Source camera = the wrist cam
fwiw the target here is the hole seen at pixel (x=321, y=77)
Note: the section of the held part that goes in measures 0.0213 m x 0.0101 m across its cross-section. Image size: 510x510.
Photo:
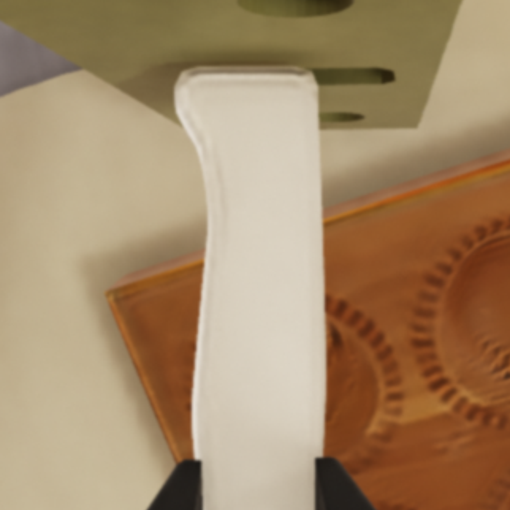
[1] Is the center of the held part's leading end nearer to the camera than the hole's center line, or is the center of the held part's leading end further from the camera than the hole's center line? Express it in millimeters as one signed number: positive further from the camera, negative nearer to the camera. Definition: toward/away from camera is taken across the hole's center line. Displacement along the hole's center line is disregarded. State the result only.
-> -12
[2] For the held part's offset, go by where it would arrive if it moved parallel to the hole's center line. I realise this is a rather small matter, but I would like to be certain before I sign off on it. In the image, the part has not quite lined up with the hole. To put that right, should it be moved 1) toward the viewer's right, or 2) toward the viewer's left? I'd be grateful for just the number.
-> 1
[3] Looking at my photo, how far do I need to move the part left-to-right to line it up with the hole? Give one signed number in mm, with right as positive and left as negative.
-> +11 mm
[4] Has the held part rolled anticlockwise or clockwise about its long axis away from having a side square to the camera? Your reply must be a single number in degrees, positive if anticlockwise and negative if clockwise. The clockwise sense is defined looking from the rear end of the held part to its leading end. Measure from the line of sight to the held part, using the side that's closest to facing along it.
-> -1.3
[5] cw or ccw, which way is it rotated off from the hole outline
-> cw
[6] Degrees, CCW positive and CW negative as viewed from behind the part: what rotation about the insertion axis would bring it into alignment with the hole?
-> 10.4°
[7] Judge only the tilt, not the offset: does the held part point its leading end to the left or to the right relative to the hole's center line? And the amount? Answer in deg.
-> left, 0.2 deg
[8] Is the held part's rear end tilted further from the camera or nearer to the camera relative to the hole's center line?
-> nearer
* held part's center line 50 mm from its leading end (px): (249, 416)
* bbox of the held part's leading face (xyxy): [181, 62, 313, 82]
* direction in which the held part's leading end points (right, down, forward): [0.00, -1.00, 0.09]
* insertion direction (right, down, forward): [-0.01, -1.00, -0.04]
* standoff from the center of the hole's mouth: 2 mm
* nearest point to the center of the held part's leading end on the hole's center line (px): (321, 87)
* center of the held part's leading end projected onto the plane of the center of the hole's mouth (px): (248, 61)
